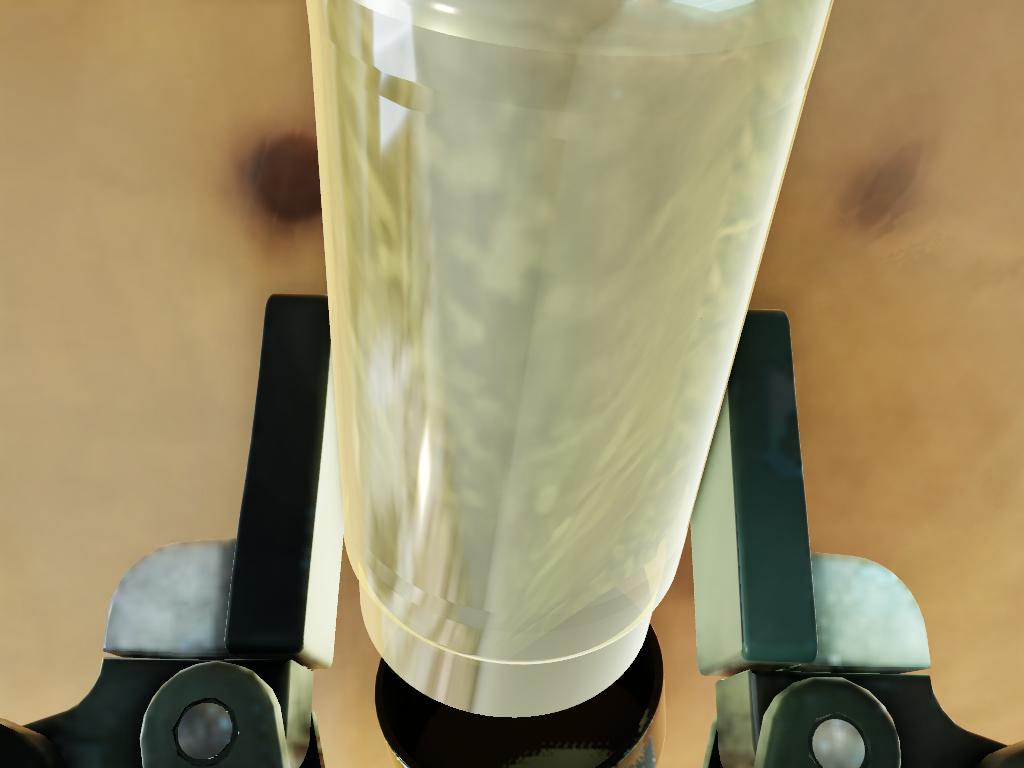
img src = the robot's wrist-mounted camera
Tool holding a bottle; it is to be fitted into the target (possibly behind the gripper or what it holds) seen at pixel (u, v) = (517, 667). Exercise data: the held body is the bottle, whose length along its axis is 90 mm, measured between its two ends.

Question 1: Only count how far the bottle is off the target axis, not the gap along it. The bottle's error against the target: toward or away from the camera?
Toward

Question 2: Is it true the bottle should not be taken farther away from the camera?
No

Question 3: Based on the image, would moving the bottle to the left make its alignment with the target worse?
No

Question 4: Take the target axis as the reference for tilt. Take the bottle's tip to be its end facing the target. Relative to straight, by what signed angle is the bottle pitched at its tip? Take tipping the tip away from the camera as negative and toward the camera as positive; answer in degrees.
-7°

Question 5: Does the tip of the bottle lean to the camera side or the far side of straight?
It leans to the far side, by 7°.

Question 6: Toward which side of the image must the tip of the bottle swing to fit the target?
Right

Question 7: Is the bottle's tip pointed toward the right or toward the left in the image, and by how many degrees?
Toward the left, 10°

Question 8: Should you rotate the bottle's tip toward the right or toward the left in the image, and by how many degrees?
Toward the right, 10°
